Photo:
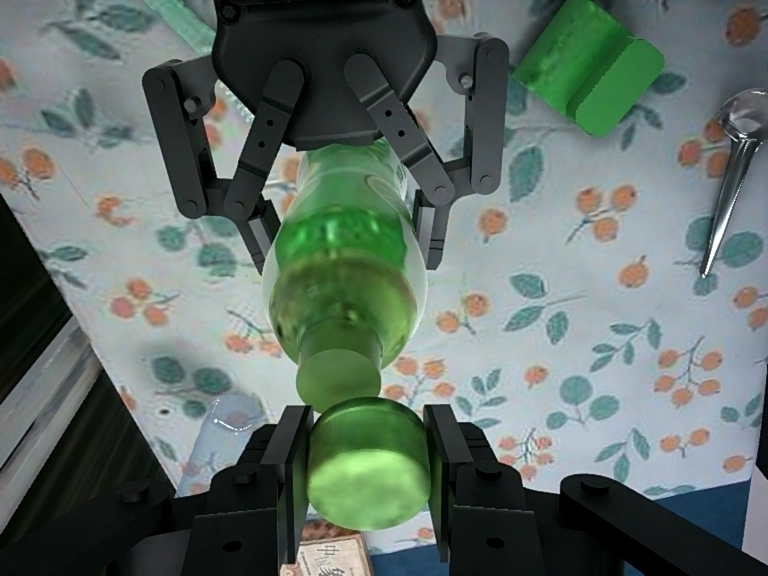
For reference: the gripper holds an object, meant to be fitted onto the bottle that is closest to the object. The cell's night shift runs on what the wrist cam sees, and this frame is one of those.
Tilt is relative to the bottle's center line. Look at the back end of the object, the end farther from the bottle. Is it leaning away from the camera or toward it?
Away
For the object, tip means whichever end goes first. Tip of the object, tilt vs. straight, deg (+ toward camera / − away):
3°
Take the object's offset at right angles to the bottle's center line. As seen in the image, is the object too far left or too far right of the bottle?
Too far right
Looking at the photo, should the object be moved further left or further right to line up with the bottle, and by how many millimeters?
Further left, 9 mm
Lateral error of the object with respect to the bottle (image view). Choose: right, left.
Right
